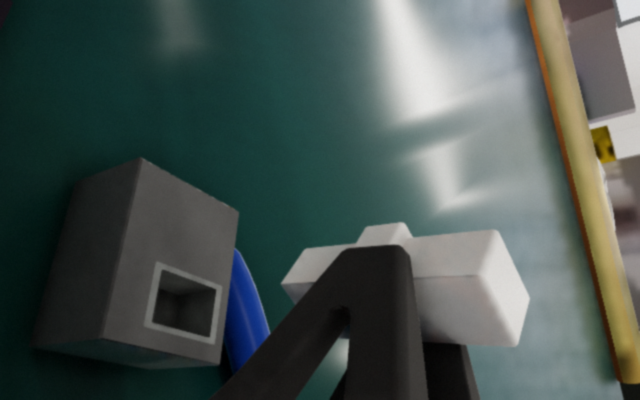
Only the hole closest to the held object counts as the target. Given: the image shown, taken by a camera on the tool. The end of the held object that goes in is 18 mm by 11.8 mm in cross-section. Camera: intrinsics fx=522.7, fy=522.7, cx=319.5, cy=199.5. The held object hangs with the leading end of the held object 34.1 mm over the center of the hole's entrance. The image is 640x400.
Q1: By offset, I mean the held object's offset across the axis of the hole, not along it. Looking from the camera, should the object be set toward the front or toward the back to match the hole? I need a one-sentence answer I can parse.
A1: It should be set toward the front.
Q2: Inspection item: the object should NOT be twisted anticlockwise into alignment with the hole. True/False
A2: False
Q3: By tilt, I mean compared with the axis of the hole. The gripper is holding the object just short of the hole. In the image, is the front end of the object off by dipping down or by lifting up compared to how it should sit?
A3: up
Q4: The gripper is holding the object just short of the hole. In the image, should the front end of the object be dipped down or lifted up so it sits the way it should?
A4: down
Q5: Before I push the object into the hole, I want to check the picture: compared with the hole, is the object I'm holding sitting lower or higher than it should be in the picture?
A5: lower
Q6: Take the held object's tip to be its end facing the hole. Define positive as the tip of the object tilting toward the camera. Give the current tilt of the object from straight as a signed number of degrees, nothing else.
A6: -9
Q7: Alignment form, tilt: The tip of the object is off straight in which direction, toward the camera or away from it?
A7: The tip is off straight by 9° away from the camera.
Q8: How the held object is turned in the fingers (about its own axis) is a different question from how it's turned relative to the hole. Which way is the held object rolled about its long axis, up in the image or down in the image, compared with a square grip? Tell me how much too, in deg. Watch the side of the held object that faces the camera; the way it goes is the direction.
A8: 16° up
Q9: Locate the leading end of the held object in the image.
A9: (310, 293)
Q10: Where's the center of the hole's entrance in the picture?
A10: (186, 304)
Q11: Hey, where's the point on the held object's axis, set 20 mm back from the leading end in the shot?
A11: (379, 291)
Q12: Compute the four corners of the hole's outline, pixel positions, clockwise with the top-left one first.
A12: (161, 268), (216, 289), (209, 337), (151, 322)
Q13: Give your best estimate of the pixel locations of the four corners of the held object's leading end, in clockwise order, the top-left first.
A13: (302, 248), (338, 301), (317, 338), (277, 284)
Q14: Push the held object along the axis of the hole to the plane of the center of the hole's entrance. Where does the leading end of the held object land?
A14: (206, 307)
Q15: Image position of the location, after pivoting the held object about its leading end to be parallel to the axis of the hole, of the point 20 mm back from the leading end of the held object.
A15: (385, 282)
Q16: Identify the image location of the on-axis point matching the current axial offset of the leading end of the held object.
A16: (291, 288)
